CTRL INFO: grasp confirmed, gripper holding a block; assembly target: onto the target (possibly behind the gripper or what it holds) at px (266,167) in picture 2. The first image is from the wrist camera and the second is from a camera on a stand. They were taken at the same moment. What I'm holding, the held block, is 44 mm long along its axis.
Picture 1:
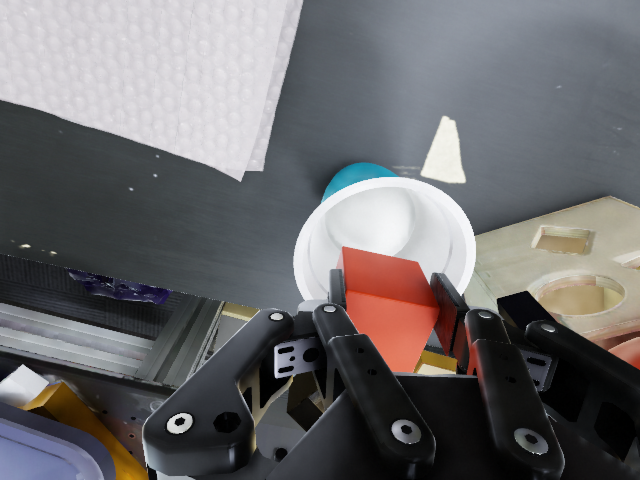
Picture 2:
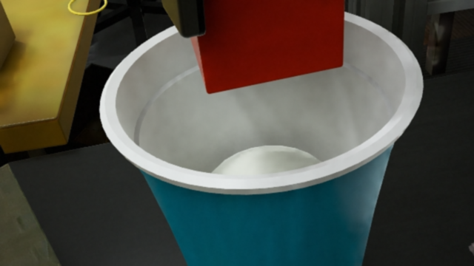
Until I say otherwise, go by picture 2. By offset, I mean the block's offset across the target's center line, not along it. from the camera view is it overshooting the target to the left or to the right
to the right
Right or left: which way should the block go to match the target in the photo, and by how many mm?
Left, 2 mm
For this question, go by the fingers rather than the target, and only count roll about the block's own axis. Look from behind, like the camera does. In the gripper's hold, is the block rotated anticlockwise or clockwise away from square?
It's rotated clockwise by 11 degrees.
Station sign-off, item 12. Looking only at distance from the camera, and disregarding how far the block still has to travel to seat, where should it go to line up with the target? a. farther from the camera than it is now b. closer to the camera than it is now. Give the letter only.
b
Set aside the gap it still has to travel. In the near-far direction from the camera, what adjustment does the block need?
Move it nearer the camera.
